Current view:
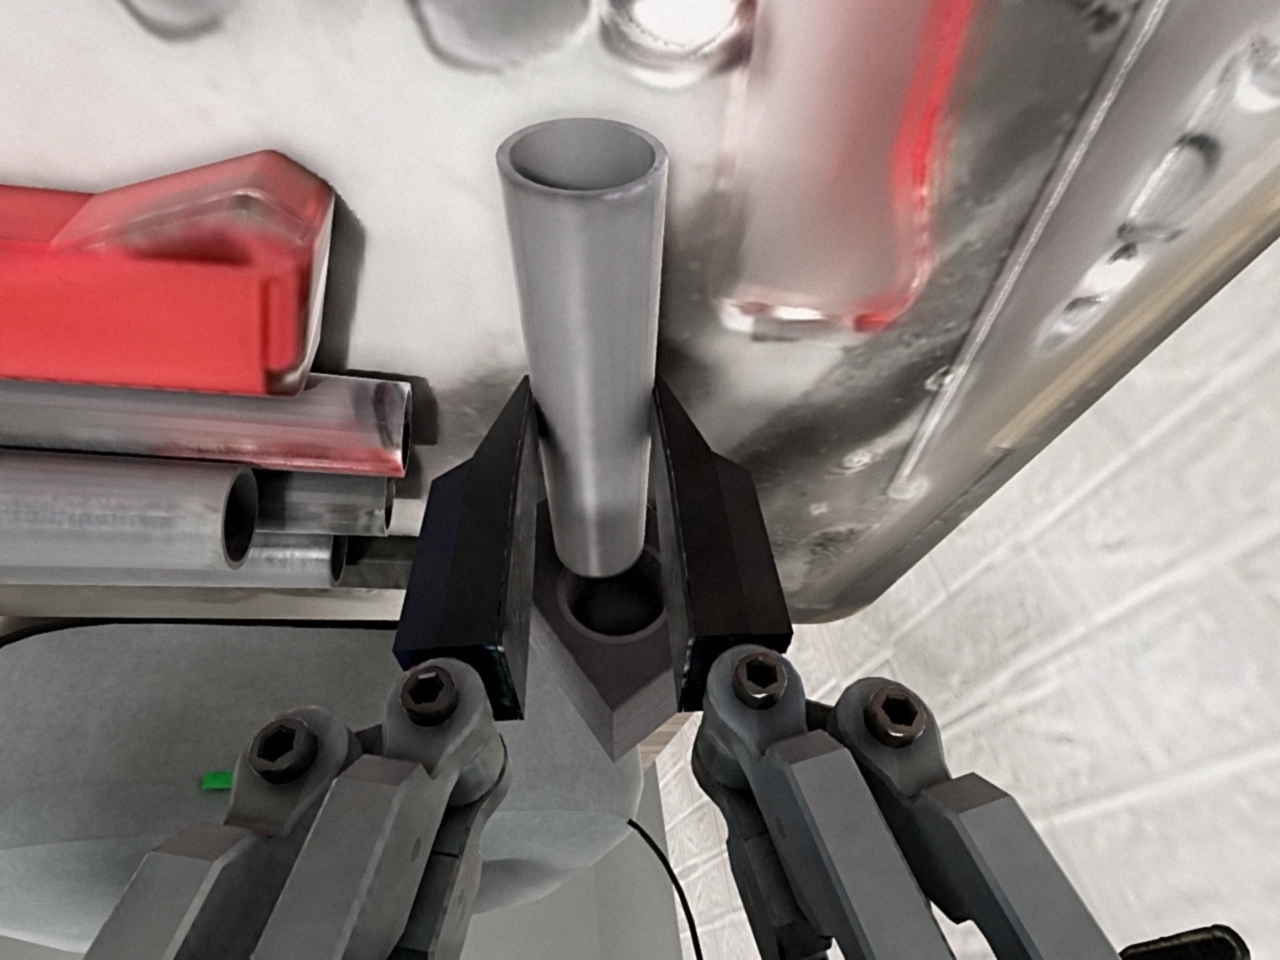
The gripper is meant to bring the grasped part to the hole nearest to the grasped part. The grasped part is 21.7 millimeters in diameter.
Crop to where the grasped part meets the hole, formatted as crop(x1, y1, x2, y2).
crop(400, 230, 870, 700)
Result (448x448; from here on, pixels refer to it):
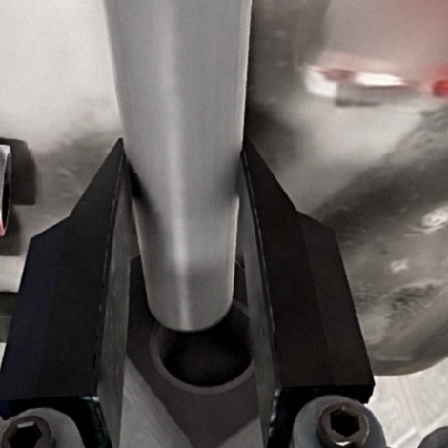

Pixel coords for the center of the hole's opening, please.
[206, 340]

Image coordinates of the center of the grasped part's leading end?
[190, 294]

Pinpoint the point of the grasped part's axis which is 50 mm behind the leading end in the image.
[183, 152]

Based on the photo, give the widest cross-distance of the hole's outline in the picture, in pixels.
100 px

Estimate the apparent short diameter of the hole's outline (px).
88 px

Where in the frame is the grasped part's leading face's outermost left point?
[147, 296]

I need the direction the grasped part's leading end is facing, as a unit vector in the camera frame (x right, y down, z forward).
[-0.03, 0.61, 0.79]

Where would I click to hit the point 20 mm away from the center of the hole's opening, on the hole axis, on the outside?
[206, 297]

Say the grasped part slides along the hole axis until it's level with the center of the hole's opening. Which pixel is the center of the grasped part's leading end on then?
[190, 311]

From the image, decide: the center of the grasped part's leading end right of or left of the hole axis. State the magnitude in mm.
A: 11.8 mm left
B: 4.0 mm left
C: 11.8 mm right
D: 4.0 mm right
B

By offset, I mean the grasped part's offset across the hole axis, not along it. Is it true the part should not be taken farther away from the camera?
Yes

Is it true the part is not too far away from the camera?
No

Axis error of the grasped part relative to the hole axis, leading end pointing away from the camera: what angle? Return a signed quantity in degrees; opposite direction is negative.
1

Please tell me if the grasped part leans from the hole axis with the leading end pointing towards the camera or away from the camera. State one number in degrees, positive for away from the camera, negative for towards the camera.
1

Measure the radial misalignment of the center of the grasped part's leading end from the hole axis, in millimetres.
9.7 mm
